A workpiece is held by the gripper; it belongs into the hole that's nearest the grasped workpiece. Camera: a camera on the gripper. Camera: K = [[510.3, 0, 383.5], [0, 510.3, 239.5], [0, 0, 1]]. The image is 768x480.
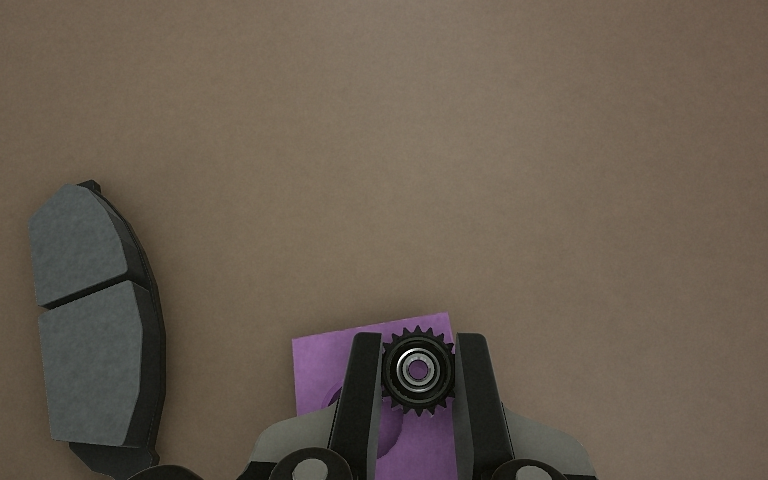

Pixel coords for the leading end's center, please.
x=417, y=376
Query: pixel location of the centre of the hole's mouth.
x=360, y=416
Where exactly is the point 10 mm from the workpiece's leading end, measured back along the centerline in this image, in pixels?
x=418, y=369
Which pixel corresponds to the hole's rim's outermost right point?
x=403, y=416
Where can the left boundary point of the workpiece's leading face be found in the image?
x=376, y=376
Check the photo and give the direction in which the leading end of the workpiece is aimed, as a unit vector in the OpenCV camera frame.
[0.04, 0.39, 0.92]
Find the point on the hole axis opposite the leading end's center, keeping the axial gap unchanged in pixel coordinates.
x=353, y=413
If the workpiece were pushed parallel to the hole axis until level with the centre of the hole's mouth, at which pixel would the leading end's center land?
x=419, y=382
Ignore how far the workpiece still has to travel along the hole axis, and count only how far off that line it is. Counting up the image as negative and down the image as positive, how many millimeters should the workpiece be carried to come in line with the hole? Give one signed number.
+8 mm
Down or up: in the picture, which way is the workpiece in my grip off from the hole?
up
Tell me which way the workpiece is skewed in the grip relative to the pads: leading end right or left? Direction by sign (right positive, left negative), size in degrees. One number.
0
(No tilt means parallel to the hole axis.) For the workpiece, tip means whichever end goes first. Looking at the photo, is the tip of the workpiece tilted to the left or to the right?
To the left.
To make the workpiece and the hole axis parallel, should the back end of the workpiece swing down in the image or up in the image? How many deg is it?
Up, 1°
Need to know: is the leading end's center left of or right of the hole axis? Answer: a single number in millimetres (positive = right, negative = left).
+15
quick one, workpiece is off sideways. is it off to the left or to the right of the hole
to the right
